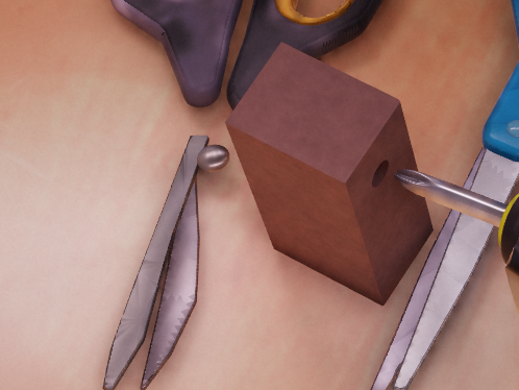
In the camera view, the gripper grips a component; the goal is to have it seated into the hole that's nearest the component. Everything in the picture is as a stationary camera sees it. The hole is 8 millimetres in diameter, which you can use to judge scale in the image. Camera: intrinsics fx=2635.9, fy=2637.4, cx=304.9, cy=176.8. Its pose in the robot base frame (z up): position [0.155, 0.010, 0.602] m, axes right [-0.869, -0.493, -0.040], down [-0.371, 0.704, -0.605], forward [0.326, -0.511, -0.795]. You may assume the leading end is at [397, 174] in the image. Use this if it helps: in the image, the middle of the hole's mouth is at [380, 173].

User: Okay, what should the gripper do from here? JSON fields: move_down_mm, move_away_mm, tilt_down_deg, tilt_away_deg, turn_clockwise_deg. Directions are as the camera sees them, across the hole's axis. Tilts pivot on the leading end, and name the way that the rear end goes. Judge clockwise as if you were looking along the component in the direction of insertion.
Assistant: {"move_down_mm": 1.8, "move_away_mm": -4.3, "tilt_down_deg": 4, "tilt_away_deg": 9, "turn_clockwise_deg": 0}
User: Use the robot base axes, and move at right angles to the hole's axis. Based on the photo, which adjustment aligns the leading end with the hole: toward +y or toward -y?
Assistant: +y
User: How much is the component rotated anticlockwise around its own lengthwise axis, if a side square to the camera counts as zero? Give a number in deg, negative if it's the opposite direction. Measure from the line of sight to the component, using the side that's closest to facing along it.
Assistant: -22
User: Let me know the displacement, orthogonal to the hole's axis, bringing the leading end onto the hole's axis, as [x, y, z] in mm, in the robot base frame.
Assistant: [0.3, 3.8, 2.7]
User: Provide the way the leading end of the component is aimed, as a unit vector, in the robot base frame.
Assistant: [0.98, -0.09, -0.17]
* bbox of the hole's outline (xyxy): [372, 159, 388, 187]
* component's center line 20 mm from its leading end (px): [460, 200]
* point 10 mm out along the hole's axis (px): [412, 190]
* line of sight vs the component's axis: 61 deg
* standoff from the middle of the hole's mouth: 2.7 mm
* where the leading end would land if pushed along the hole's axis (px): [388, 170]
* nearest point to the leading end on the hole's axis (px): [389, 178]
